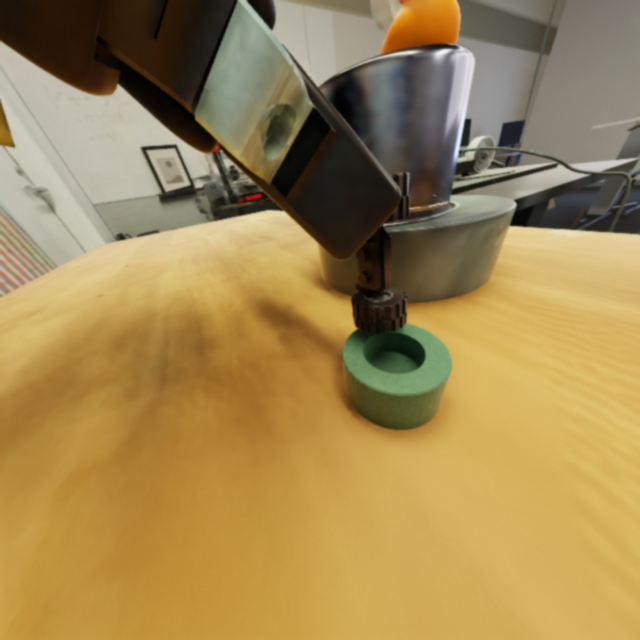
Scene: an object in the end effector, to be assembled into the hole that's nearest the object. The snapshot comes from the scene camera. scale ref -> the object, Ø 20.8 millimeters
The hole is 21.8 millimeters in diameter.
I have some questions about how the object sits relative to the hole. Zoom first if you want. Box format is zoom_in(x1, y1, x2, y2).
zoom_in(300, 220, 500, 420)
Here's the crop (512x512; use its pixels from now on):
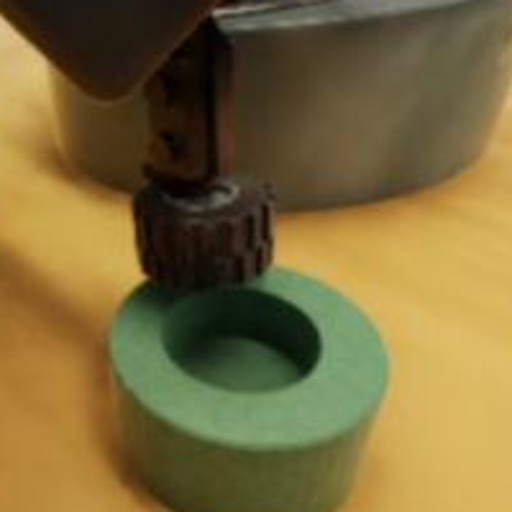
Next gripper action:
Swing the object's upper end 4 deg right and 4 deg towards the camera, pivoting on its bottom. Move the object 6 mm right and 12 mm towards the camera. Then slide it straight in.
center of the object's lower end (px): (203, 258)
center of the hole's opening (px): (237, 333)
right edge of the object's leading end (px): (273, 258)
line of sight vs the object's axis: 59 deg
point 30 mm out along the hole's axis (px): (253, 136)
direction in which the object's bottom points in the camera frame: [0.18, 0.86, 0.48]
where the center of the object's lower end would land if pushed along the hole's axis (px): (202, 280)
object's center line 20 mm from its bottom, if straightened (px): (206, 141)
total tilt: 6 deg
